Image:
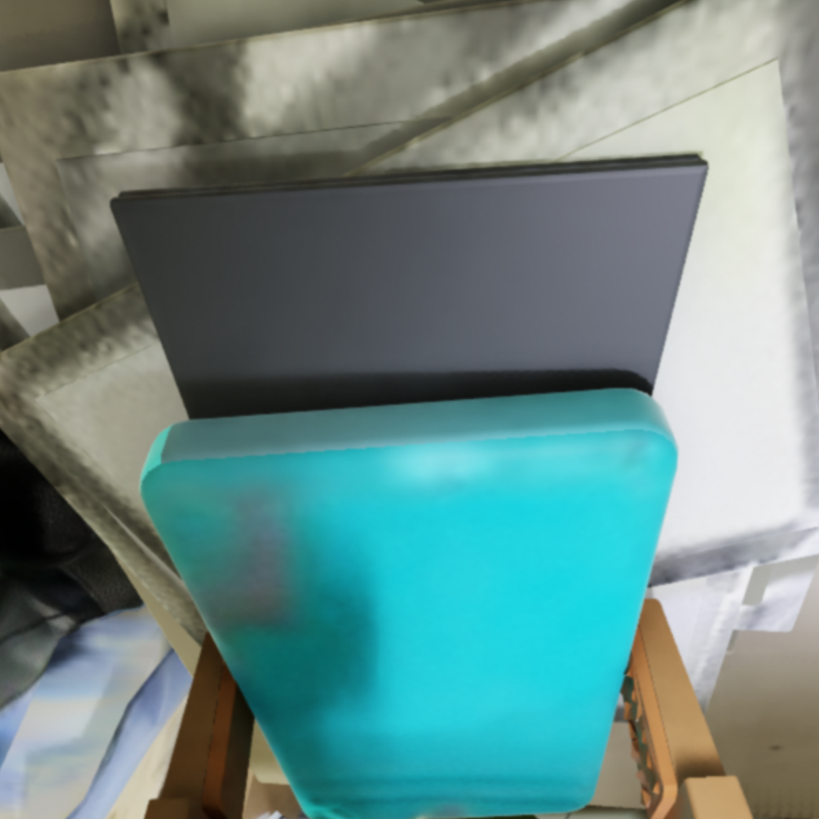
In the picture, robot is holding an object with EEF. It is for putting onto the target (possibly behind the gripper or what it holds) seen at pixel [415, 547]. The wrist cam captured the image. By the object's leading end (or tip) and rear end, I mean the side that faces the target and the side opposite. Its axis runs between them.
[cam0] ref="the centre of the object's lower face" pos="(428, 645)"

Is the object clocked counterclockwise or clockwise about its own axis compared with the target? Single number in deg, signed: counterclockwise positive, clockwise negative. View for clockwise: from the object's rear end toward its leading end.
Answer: 3
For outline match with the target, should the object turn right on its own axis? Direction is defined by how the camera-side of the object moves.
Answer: Yes
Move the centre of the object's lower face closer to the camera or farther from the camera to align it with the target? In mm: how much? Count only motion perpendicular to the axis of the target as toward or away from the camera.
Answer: Closer, 17 mm
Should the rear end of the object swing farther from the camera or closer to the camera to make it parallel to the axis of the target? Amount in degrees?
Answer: Farther, 3 deg
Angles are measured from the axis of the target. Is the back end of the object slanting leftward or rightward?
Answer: It slants rightward.
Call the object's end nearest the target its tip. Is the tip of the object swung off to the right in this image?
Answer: No.
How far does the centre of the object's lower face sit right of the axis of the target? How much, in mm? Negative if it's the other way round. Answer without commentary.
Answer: 5
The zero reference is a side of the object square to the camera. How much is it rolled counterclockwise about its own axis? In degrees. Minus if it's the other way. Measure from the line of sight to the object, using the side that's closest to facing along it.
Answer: 4
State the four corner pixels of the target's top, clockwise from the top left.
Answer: (101, 199), (716, 159), (572, 722), (293, 704)
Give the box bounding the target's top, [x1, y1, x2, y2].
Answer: [101, 159, 716, 722]
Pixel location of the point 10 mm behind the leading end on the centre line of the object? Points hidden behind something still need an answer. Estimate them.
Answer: (429, 689)
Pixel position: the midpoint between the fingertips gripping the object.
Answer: (426, 639)
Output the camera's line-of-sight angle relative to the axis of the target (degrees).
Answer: 47 deg
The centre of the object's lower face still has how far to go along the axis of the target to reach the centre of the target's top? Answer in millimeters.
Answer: 8 mm
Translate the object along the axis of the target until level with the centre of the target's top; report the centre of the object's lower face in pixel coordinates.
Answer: (432, 611)
